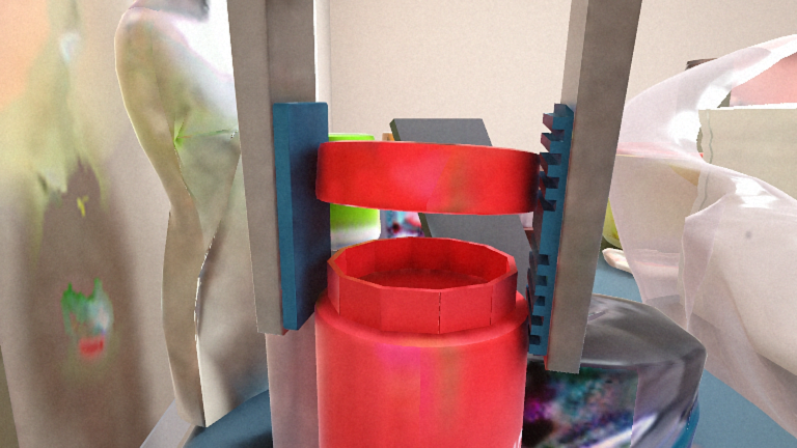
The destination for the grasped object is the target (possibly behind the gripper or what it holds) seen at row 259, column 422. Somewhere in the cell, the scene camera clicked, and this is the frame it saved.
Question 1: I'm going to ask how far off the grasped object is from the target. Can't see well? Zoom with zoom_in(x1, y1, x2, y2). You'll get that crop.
zoom_in(250, 58, 640, 448)
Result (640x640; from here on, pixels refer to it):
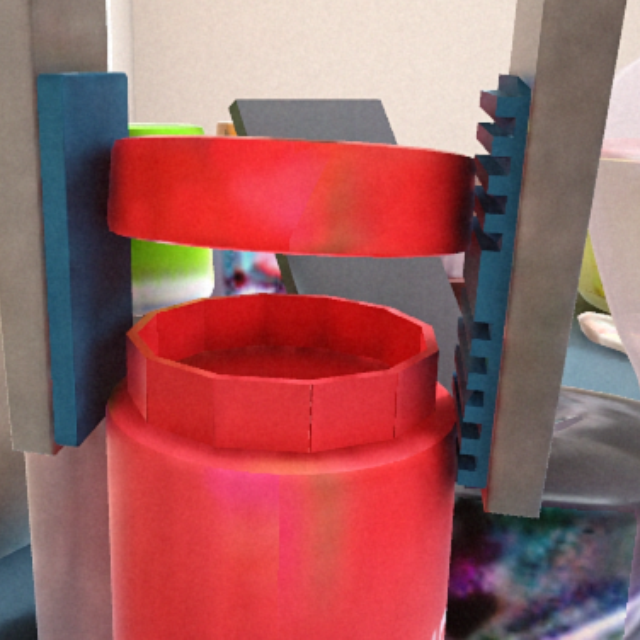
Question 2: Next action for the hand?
Swing the grasped object's top 2° left and 6° towards the camera, pivoting on its bottom. Move the grasped object 2 mm towards the camera. Then push it straight on.
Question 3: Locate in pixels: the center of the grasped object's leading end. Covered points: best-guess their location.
(286, 239)
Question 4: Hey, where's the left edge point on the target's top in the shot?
(130, 326)
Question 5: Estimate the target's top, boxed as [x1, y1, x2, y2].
[127, 293, 437, 384]
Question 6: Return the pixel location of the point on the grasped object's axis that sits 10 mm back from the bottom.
(291, 164)
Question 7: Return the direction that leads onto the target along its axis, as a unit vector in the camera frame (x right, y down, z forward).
[-0.01, 0.98, 0.21]
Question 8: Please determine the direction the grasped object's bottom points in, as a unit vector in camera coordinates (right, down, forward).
[-0.05, 0.99, 0.11]
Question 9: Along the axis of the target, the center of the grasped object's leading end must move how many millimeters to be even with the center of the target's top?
12 mm
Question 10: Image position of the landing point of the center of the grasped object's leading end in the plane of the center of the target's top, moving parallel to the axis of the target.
(285, 326)
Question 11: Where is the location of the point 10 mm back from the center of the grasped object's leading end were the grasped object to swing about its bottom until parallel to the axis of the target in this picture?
(288, 164)
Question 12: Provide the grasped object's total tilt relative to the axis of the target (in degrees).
6°
